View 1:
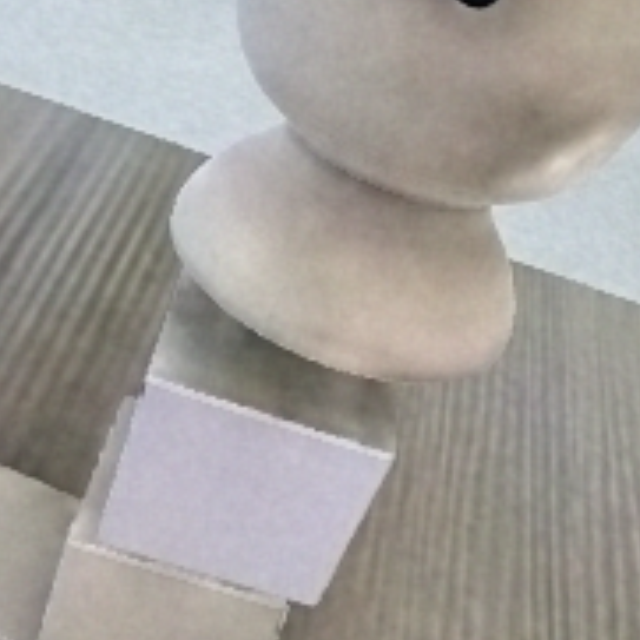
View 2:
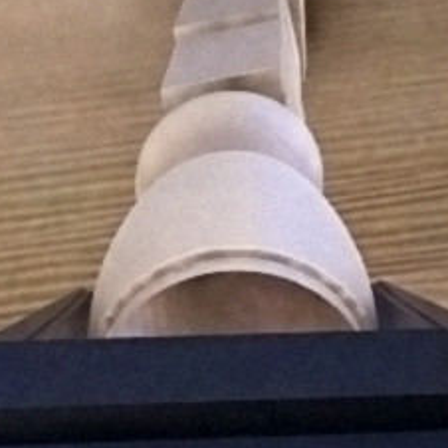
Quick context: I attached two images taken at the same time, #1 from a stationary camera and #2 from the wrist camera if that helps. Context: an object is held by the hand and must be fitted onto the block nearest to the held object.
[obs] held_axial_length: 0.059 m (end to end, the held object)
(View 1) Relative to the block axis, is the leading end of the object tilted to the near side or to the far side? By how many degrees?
near side, 5°
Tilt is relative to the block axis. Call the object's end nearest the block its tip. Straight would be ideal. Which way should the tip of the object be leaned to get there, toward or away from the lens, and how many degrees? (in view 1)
Away from the lens, 5°
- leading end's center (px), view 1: [342, 271]
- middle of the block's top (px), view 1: [290, 336]
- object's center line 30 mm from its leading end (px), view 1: [440, 32]
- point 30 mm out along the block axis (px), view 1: [377, 127]
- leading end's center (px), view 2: [229, 178]
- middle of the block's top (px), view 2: [232, 138]
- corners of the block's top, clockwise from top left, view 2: [156, 91], [279, 67], [308, 185], [187, 207]
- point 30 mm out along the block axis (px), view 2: [222, 220]
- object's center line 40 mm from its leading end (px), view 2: [232, 308]
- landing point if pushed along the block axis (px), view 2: [233, 149]
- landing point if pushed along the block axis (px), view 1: [310, 345]
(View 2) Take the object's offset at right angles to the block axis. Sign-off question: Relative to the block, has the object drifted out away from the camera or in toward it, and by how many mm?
Out away from the camera, 3 mm
